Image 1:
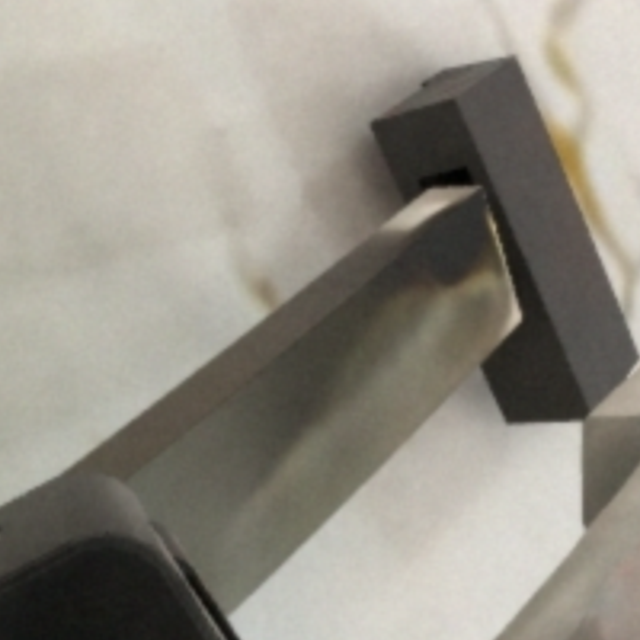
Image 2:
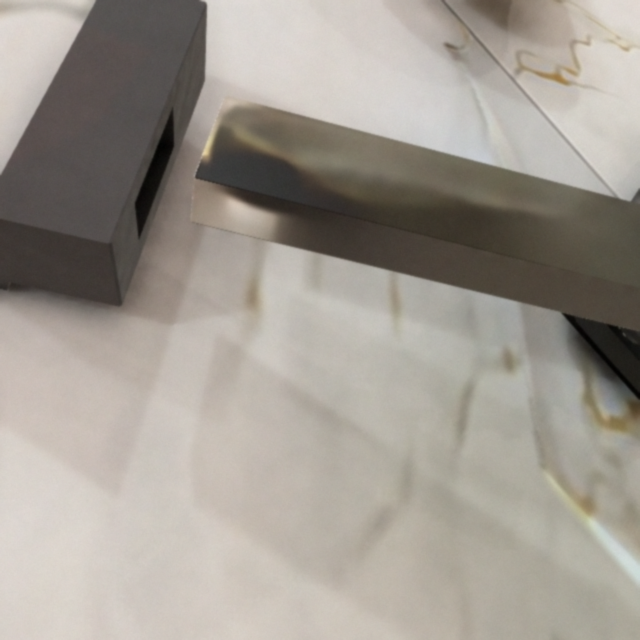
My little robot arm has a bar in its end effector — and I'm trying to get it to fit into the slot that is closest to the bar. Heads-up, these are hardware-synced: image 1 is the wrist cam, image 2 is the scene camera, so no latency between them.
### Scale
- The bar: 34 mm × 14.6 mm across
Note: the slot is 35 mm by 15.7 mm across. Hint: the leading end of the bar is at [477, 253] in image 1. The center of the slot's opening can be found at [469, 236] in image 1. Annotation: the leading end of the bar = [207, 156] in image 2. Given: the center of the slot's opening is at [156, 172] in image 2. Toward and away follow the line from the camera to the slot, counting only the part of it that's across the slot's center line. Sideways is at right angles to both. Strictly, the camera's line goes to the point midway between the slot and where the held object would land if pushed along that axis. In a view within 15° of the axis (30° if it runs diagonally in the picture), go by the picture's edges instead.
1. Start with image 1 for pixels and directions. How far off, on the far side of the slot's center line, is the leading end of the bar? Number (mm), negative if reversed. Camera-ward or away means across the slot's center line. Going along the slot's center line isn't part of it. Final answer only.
-11.4
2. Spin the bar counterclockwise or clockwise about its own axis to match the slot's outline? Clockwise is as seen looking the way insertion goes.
Counterclockwise
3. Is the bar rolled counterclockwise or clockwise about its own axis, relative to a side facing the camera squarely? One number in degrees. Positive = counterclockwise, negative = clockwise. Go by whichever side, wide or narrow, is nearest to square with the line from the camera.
-35
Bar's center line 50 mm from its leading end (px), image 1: [343, 376]
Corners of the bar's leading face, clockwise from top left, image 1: [430, 186], [483, 185], [523, 318], [471, 315]
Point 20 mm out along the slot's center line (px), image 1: [425, 277]
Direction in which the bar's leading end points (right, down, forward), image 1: [0.58, -0.37, 0.72]
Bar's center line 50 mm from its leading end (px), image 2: [397, 204]
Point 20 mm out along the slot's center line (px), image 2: [229, 189]
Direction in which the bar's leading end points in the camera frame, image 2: [-0.97, -0.23, -0.09]
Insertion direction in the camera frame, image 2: [-0.97, -0.22, -0.07]
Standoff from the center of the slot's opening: 14.0 mm
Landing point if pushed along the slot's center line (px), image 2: [152, 143]
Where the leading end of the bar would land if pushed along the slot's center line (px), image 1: [507, 225]
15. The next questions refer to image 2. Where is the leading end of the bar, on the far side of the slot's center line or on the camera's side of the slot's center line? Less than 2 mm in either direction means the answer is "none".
Camera's side
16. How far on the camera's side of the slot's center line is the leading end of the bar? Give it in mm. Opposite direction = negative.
9.9
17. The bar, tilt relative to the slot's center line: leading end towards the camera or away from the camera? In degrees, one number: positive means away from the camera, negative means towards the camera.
-1
